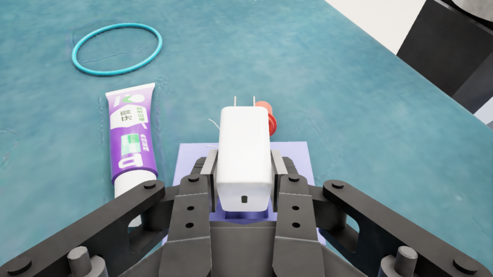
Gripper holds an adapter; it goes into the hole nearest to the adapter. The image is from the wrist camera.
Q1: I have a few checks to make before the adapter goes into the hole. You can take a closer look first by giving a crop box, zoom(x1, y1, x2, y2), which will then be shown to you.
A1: zoom(160, 80, 320, 240)
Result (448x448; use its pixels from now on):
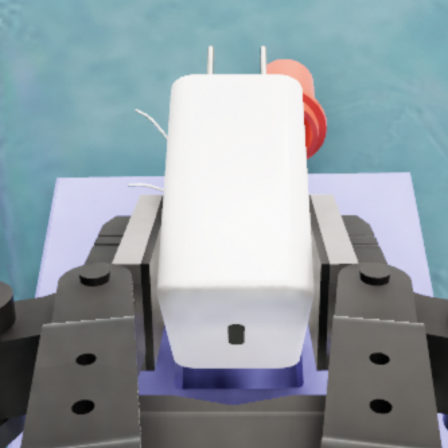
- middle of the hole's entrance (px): [238, 289]
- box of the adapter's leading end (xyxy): [182, 188, 291, 369]
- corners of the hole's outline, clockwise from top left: [182, 206], [292, 204], [304, 388], [173, 389]
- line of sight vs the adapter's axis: 24°
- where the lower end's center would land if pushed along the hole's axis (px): [237, 280]

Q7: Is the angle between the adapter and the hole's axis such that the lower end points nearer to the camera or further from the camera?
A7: further

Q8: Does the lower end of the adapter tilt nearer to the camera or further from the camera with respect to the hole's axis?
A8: further

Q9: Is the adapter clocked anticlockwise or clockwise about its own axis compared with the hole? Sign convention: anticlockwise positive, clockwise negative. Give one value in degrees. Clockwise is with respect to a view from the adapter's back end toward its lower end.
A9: -1

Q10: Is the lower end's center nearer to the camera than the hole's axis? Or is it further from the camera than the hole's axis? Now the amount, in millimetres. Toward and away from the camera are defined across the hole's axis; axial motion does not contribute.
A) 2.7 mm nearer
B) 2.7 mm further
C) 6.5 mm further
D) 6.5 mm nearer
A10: B

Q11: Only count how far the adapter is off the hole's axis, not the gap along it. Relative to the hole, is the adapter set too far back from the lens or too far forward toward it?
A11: Too far back from the lens, 2.7 mm.

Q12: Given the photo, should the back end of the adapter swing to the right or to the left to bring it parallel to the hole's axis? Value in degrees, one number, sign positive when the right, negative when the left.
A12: -1

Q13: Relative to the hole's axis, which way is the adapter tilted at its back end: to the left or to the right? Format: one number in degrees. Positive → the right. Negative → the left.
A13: +1
